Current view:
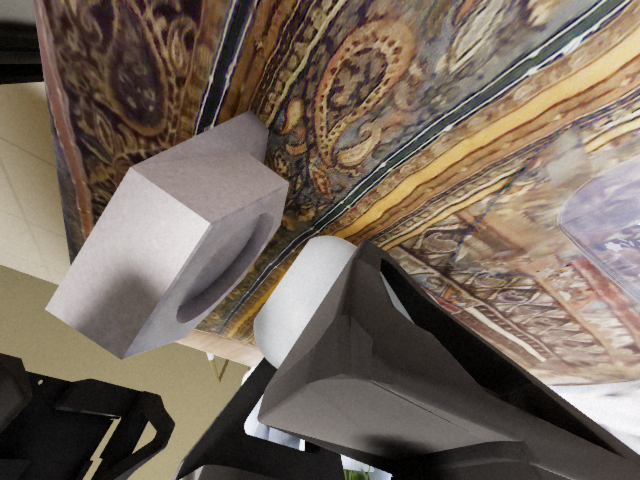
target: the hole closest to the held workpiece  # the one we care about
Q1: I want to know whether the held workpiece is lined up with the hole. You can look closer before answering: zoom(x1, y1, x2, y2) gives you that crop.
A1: zoom(120, 160, 380, 420)
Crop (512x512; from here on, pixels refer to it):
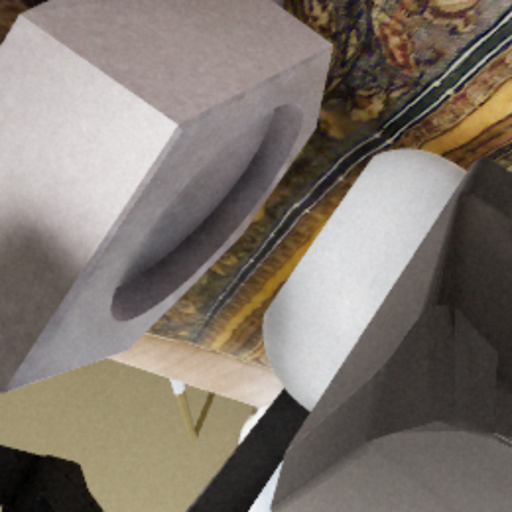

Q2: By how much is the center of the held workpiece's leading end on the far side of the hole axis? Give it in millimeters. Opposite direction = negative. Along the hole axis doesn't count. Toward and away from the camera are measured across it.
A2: -5

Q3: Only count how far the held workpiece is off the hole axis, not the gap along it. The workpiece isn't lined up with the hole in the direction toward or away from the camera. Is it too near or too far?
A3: Too near

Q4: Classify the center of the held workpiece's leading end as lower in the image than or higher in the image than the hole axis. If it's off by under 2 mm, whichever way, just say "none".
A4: Higher
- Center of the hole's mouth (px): (226, 205)
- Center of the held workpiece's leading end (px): (322, 230)
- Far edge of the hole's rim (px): (247, 215)
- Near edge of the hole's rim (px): (184, 186)
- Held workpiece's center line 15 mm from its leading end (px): (370, 262)
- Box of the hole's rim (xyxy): [111, 103, 302, 321]
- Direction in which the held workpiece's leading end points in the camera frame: [-0.82, -0.57, -0.04]
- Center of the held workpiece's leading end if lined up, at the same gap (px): (302, 258)
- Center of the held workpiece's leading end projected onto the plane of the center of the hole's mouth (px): (244, 176)
